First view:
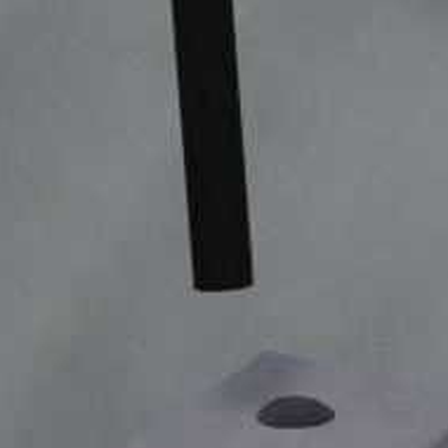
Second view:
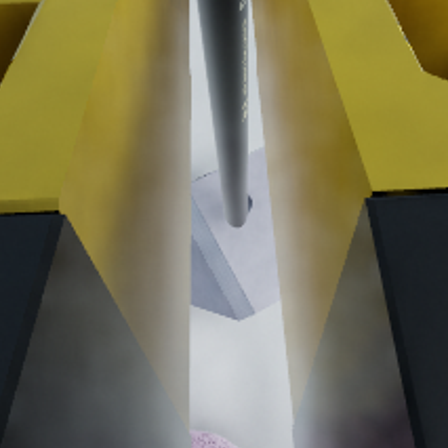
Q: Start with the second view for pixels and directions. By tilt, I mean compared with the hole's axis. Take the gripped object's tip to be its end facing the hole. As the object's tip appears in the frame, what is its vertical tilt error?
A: Tip tilted down
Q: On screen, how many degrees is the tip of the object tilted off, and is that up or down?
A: 2°, down
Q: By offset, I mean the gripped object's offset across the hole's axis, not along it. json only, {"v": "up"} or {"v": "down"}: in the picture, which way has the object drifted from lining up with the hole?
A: {"v": "down"}
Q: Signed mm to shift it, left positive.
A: -3 mm
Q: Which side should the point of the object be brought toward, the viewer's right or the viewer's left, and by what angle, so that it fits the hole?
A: The viewer's left, 9°
